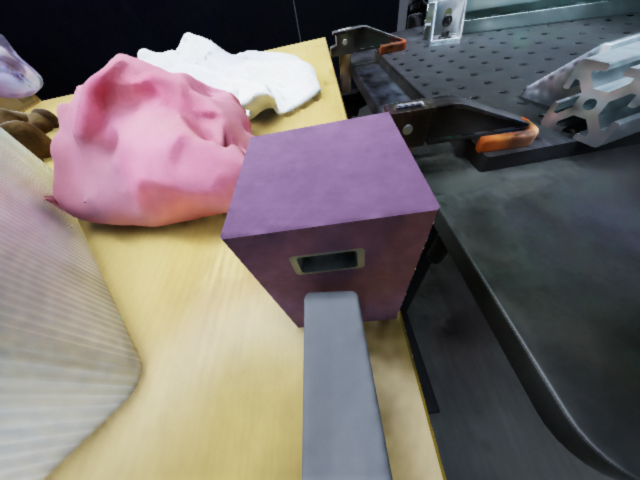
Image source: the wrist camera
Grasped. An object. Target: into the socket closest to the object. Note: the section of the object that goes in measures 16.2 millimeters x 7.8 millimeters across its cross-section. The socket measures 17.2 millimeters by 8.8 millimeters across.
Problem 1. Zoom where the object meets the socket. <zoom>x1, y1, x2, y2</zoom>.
<zoom>150, 120, 510, 480</zoom>
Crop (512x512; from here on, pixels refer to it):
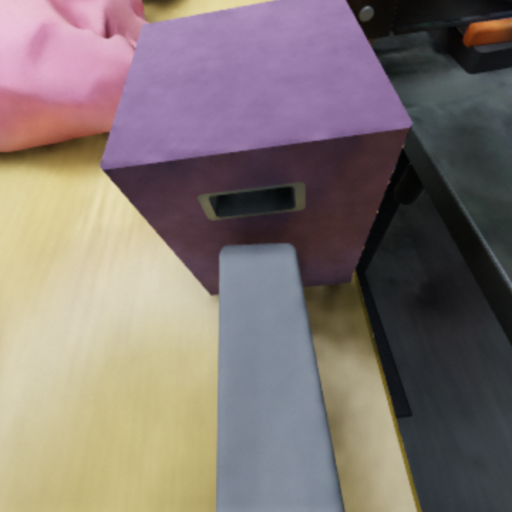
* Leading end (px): (256, 250)
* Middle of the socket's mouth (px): (253, 202)
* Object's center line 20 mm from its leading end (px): (264, 349)
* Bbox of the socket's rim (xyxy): [207, 185, 295, 217]
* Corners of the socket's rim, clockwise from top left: (207, 196), (294, 185), (295, 208), (217, 217)
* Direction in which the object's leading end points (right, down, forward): [-0.03, -0.68, 0.73]
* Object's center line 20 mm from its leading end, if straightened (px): (264, 354)
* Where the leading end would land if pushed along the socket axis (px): (255, 227)
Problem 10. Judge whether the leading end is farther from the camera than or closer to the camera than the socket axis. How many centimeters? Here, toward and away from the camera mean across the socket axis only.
1.12 cm farther
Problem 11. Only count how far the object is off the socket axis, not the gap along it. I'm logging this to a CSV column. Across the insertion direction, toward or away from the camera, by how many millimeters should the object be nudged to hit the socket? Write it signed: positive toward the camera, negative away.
11.2
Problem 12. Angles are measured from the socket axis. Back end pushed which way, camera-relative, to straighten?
Away from the camera.
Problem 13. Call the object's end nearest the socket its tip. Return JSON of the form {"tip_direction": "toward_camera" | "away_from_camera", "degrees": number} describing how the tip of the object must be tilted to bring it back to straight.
{"tip_direction": "toward_camera", "degrees": 10}
